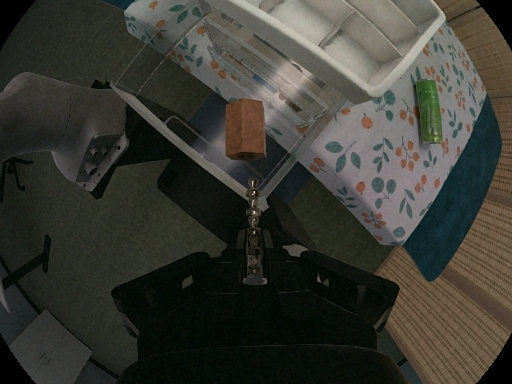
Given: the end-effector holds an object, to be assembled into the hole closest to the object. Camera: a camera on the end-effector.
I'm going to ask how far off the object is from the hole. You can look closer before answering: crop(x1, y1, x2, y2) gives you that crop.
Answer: crop(210, 130, 310, 230)
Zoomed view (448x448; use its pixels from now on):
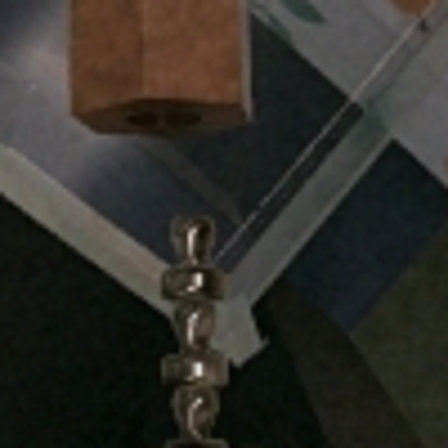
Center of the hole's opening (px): (164, 119)
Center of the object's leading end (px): (192, 217)
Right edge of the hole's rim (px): (202, 118)
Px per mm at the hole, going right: 5.2
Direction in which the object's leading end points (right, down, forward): [-0.02, -0.99, 0.15]
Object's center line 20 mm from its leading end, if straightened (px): (195, 326)
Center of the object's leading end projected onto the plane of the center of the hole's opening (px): (189, 114)
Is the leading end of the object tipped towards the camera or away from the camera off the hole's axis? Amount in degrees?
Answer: 6 deg away
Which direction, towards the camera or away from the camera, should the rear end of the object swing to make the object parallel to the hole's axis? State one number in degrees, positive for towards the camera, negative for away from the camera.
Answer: -6
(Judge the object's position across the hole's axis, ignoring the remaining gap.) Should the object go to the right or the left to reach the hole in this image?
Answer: The left
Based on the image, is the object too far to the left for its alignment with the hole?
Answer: No
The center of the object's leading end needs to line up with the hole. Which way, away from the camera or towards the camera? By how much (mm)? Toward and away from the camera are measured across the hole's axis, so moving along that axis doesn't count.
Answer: Unclear from this view: probably between 11.0 mm towards and 6.0 mm away. A closer look or another angle would help.
